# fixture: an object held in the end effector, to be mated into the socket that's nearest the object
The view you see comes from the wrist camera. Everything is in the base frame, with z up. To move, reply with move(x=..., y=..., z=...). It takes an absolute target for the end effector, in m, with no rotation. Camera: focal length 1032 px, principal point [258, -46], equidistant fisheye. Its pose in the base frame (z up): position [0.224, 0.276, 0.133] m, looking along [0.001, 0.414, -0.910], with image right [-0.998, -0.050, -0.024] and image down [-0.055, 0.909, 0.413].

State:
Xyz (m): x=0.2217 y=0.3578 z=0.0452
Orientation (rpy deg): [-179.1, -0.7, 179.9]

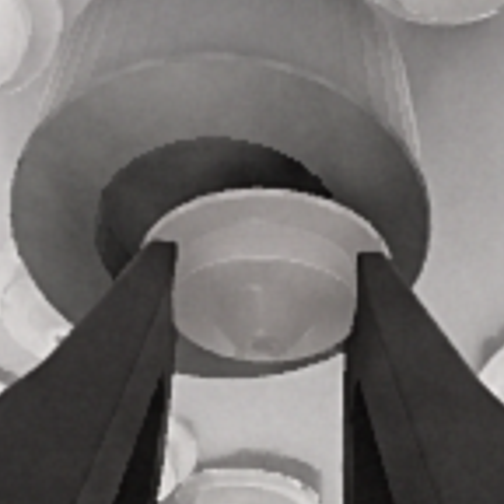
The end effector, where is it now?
x=0.2217 y=0.3578 z=0.0452

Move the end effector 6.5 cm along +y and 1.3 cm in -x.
move(x=0.2087, y=0.4228, z=0.0452)
